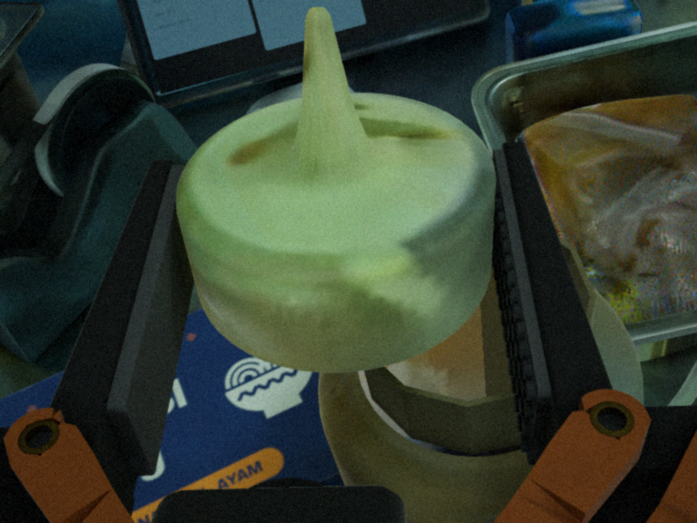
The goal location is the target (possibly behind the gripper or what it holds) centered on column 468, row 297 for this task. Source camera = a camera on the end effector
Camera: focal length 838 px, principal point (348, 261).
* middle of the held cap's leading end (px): (343, 265)
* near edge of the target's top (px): (493, 404)
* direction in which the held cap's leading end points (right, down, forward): [0.07, 0.76, 0.65]
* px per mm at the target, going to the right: 4.3
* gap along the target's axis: 20 mm
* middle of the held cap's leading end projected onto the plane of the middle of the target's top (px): (357, 316)

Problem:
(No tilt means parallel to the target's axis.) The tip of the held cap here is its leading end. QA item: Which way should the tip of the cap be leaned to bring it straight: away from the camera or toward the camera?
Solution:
The tip should be leaned 10° away from the camera.

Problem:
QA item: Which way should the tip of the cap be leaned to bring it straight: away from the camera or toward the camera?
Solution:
The tip should be leaned 10° away from the camera.

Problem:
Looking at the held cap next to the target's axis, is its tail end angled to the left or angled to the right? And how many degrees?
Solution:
right, 6°

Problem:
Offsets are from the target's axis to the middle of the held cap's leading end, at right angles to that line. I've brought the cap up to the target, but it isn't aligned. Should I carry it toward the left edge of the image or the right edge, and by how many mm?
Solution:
The right edge, 27 mm

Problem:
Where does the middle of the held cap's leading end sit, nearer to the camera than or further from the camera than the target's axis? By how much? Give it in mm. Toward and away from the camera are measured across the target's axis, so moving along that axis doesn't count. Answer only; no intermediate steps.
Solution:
0 mm
